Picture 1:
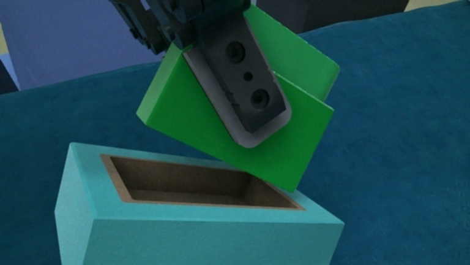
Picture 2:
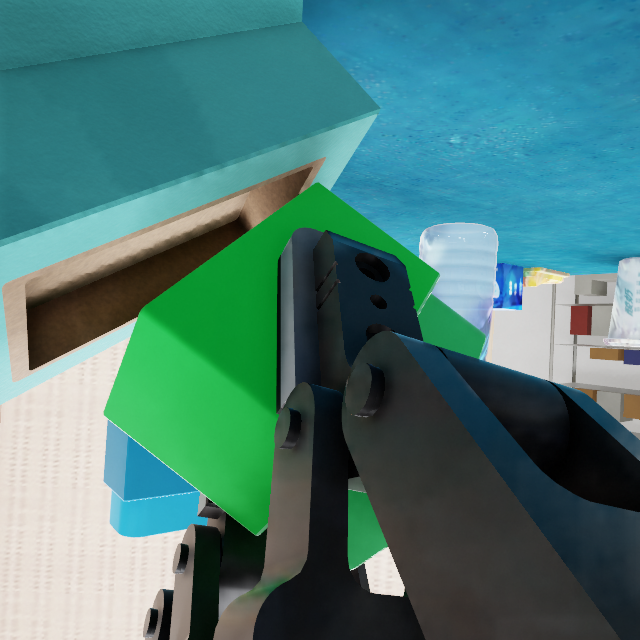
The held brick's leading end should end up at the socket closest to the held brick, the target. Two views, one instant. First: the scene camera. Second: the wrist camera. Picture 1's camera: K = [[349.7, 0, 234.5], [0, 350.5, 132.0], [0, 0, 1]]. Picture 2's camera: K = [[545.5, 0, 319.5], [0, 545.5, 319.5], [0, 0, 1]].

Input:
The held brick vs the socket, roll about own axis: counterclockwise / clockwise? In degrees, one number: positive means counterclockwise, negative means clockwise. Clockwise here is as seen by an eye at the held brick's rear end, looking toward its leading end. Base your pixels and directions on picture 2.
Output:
-11.1
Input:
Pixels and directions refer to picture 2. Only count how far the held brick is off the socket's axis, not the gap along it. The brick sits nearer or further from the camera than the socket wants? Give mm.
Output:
Nearer, 3.1 mm.
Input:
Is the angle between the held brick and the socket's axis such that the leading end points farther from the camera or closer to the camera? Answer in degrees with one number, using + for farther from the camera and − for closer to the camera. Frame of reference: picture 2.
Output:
-4.0
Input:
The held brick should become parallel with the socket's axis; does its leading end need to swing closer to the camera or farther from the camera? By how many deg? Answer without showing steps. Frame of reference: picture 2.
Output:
farther, 4.0°
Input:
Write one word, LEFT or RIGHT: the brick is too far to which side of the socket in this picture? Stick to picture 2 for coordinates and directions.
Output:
RIGHT
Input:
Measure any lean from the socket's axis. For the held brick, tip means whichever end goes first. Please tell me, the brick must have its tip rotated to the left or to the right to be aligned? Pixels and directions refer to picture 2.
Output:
To the right.
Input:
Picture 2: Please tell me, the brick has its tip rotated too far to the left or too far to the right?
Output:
Too far to the left.
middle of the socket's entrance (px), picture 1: (206, 183)
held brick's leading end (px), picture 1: (213, 153)
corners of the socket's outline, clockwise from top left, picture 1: (109, 156), (251, 172), (299, 208), (132, 200)
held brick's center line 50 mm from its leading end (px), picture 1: (271, 37)
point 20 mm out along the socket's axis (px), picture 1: (222, 133)
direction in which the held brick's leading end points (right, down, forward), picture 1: [-0.45, 0.89, -0.01]
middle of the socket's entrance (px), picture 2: (179, 263)
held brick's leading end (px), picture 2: (222, 283)
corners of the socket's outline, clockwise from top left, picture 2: (24, 281), (314, 165), (265, 252), (29, 371)
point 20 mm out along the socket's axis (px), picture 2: (236, 335)
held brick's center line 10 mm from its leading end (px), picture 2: (261, 313)
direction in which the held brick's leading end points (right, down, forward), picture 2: [-0.79, -0.61, 0.04]
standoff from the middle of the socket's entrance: 10.4 mm
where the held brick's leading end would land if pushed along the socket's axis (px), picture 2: (192, 246)
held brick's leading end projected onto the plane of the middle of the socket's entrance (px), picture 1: (206, 178)
